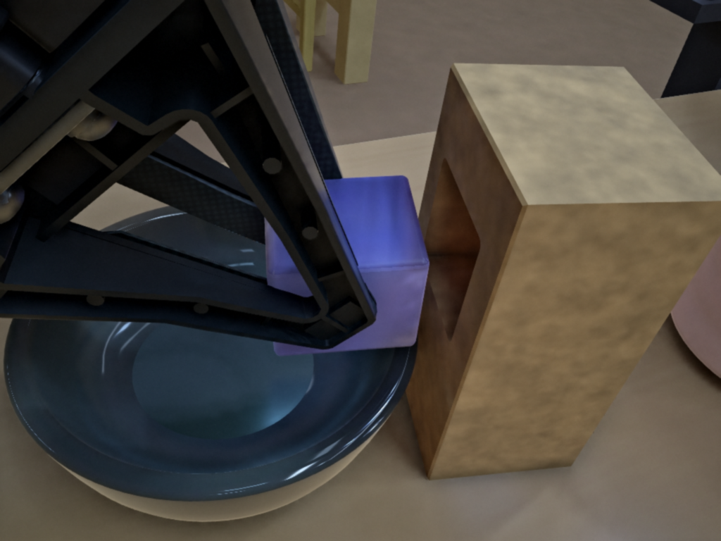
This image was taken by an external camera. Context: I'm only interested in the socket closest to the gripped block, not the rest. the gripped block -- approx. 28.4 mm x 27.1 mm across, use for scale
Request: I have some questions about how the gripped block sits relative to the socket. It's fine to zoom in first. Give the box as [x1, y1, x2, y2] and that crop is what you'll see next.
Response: [220, 140, 540, 460]
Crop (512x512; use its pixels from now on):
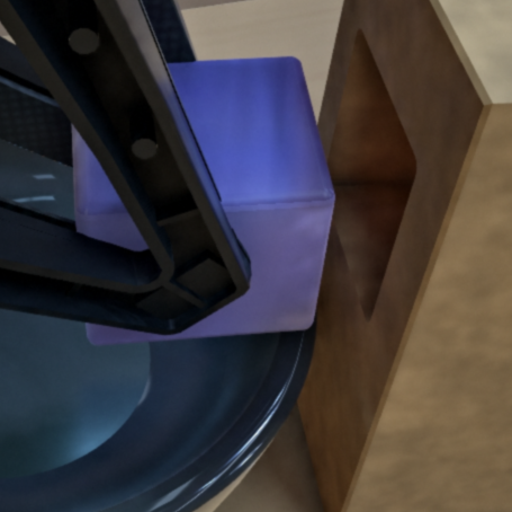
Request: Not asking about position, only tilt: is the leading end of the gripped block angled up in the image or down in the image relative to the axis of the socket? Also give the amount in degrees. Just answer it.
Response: Up, 2°
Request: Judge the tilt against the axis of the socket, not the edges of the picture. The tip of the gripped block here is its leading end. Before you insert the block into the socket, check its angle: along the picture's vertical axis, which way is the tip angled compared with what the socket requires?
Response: Up
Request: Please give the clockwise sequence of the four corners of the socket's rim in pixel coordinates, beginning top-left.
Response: (359, 23), (418, 165), (368, 327), (322, 184)
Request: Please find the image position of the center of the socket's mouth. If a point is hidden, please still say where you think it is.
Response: (363, 175)
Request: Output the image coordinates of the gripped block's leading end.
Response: (307, 193)
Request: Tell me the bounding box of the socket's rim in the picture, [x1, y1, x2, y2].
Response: [322, 23, 418, 327]
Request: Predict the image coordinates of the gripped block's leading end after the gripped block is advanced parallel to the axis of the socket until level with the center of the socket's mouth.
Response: (352, 192)
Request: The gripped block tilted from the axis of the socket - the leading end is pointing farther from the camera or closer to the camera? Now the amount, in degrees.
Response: Closer, 4°
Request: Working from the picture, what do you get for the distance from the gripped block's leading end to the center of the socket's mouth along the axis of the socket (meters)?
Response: 0.0064 m
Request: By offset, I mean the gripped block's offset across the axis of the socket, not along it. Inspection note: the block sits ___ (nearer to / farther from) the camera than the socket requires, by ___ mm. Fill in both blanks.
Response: Farther from, 5.3 mm
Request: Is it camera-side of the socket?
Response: No.
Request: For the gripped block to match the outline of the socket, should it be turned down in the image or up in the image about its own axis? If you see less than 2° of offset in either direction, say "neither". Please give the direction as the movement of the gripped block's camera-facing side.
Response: Up
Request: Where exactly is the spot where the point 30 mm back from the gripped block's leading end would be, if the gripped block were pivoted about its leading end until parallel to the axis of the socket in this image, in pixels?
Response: (90, 201)
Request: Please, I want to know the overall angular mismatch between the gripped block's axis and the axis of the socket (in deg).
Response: 5°
